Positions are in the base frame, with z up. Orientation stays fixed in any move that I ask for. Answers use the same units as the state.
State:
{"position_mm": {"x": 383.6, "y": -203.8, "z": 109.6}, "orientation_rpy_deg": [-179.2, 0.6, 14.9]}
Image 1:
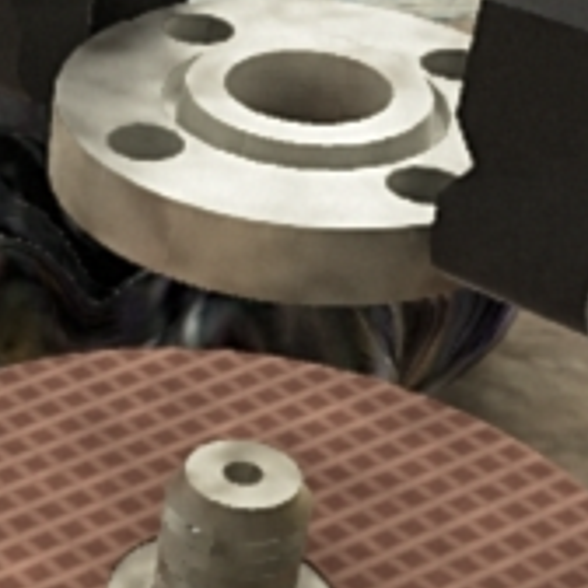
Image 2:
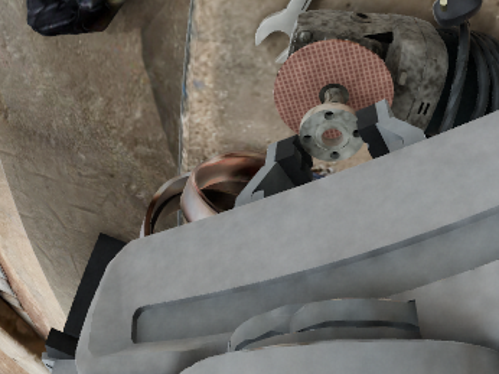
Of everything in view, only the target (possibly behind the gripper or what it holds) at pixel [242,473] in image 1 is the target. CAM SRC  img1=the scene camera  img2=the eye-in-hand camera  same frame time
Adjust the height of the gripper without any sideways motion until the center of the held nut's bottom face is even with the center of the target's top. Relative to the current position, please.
{"x": 0.0, "y": 0.0, "z": -20.7}
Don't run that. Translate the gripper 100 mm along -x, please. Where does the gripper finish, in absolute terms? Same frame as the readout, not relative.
{"x": 283.6, "y": -203.8, "z": 109.6}
